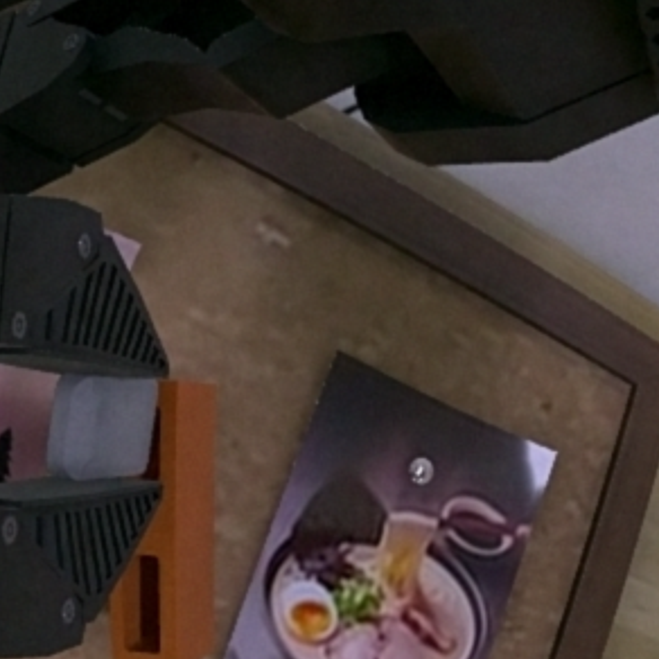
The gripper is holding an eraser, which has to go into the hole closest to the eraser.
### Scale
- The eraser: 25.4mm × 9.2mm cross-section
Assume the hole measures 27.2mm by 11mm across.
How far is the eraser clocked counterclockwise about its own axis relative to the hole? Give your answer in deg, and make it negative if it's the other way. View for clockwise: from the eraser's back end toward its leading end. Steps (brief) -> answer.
Across its leading end, its midline runs from (132, 468) to (145, 379)
Matched to the hole, that would run from (137, 468) to (139, 379)
So it's rolled about 8° clockwise
So: -8

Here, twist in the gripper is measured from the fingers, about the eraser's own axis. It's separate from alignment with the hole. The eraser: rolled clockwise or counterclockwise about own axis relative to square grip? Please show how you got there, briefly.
Across its leading end, its midline runs from (132, 468) to (145, 379)
Square in the fingers, that would run from (137, 468) to (140, 379)
So it's rolled about 7° clockwise
So: clockwise
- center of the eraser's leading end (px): (138, 424)
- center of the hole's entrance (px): (140, 457)
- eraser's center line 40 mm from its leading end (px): (71, 427)
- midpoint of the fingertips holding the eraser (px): (112, 427)
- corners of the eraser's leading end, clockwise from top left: (129, 377), (160, 382), (147, 471), (116, 465)
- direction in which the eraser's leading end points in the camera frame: [0.06, -0.03, 1.00]
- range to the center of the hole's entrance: 24.2 cm
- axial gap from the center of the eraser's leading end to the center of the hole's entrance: 0.2 mm
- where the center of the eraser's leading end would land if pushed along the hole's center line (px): (138, 424)
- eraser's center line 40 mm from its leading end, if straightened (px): (69, 425)
